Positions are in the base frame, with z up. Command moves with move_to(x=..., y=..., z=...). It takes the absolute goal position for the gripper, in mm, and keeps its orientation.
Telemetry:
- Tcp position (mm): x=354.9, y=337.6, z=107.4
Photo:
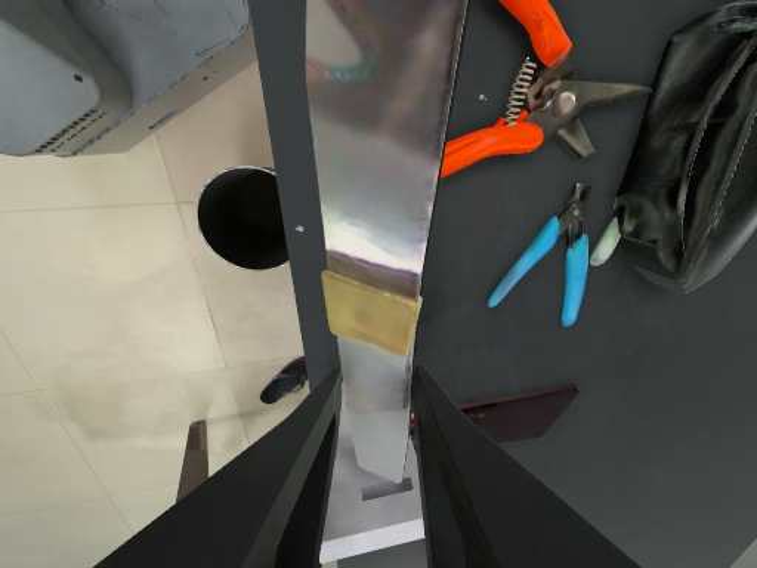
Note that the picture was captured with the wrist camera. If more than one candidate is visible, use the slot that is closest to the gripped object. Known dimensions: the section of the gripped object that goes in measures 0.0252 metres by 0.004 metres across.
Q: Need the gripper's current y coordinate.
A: 337.6 mm

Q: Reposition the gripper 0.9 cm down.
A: move_to(x=354.9, y=337.6, z=98.4)
